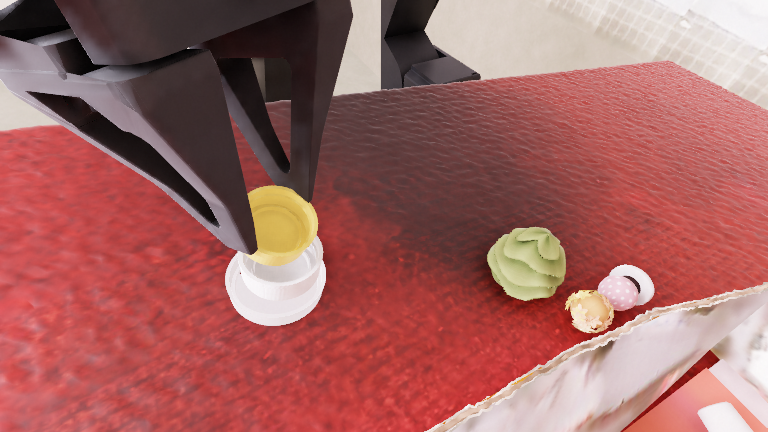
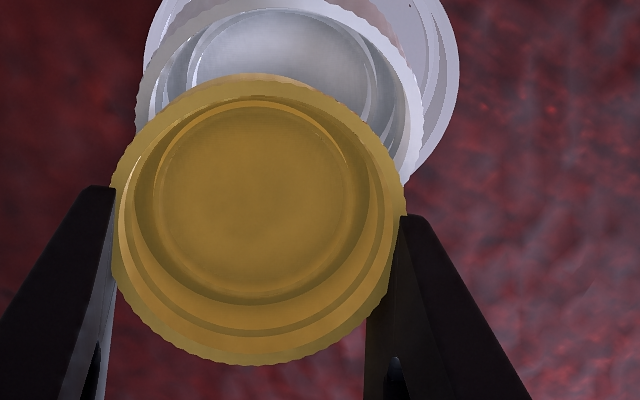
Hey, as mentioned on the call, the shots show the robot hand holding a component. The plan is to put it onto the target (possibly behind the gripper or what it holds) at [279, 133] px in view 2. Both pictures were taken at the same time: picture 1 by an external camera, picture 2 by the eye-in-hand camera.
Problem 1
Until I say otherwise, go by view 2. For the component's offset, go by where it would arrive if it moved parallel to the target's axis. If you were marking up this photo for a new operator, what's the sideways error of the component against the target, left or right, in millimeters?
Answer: Left, 2.7 mm
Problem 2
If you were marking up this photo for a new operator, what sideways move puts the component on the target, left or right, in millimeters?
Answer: Right, 2.7 mm
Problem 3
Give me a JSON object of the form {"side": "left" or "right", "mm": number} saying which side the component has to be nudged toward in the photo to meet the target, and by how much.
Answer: {"side": "right", "mm": 2.7}
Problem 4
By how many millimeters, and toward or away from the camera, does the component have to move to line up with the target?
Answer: 6.4 mm toward the camera.
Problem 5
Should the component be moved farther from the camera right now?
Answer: No
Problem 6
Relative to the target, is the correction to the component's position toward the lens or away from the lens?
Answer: Toward the lens
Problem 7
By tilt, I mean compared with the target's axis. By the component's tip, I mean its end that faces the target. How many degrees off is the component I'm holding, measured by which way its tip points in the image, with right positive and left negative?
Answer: -4°
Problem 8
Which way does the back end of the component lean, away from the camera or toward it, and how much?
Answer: Toward the camera, 17 degrees.
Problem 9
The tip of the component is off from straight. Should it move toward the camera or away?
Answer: toward
